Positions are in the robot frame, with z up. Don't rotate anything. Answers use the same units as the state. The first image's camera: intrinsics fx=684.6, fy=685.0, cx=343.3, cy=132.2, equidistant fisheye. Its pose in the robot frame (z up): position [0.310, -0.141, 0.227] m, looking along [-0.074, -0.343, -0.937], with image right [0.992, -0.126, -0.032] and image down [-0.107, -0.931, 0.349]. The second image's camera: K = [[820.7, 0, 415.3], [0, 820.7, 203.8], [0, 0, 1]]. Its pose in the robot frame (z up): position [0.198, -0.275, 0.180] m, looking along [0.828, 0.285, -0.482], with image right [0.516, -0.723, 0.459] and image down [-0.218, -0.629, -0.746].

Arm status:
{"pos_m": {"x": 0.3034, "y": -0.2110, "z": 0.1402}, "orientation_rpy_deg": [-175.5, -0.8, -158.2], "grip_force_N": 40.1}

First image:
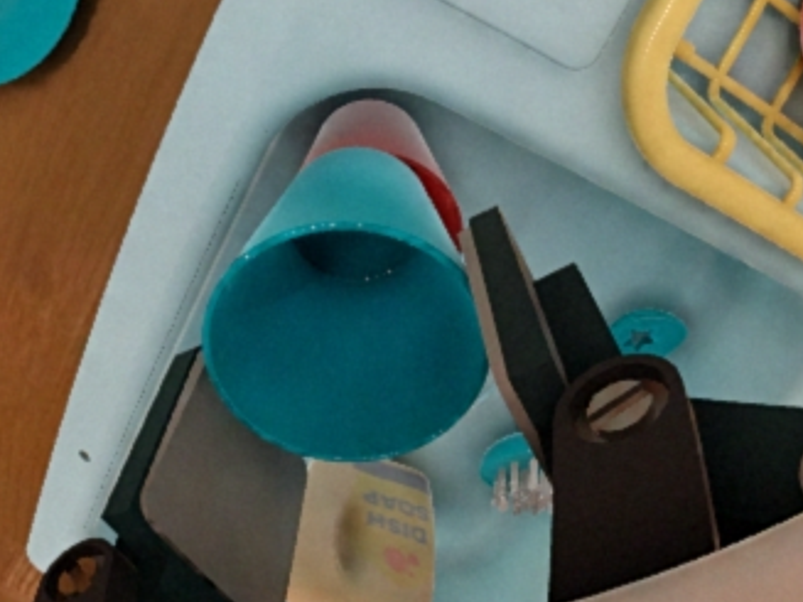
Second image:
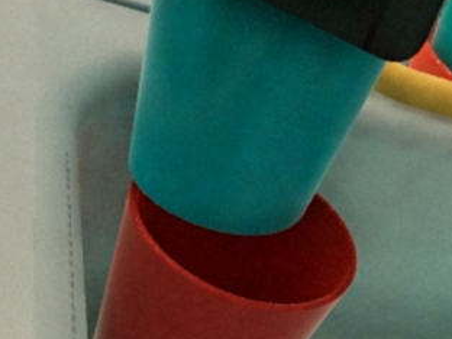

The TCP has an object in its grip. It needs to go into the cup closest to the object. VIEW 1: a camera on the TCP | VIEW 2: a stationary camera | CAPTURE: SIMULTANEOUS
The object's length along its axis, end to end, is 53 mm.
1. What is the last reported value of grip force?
40.1 N
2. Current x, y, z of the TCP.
{"x": 0.3034, "y": -0.2110, "z": 0.1402}
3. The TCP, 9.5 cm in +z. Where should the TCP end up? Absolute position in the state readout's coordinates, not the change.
{"x": 0.3034, "y": -0.2110, "z": 0.2352}
